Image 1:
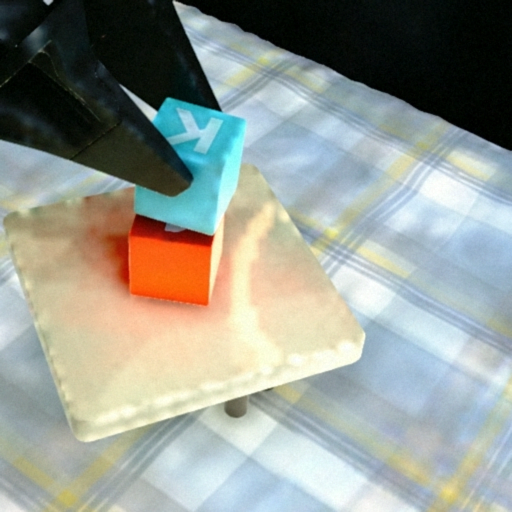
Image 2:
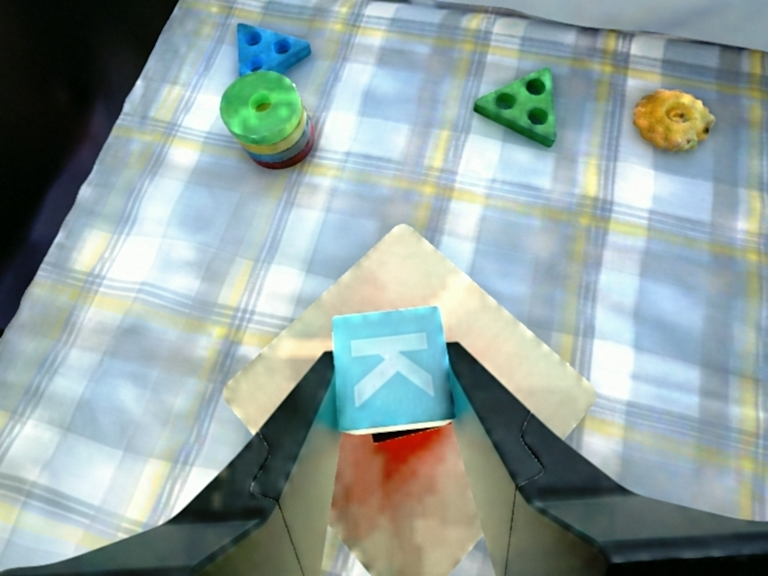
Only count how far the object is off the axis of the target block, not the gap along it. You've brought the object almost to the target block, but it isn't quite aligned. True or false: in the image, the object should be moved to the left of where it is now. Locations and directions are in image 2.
False
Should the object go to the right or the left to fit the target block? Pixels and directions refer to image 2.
It should go to the right.
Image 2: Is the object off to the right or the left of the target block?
It's off to the left.
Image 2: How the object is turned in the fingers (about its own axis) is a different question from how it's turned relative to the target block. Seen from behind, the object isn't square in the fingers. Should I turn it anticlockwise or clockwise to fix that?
clockwise
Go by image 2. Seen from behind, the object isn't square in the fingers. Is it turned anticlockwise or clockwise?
anticlockwise
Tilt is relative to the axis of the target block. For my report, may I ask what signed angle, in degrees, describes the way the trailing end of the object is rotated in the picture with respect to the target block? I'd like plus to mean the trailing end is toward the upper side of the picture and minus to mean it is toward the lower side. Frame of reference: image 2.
+3°
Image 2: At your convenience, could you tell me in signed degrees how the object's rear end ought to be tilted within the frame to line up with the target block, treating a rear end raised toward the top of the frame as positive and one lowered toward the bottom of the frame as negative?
-3°
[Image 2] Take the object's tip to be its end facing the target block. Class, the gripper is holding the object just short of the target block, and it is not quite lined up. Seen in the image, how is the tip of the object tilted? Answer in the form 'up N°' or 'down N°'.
down 3°
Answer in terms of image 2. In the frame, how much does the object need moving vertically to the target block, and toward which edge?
1.3 mm, toward the bottom edge
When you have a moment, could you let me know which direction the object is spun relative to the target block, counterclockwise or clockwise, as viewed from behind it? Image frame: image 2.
Clockwise
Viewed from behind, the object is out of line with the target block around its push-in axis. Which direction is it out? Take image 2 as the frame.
Clockwise
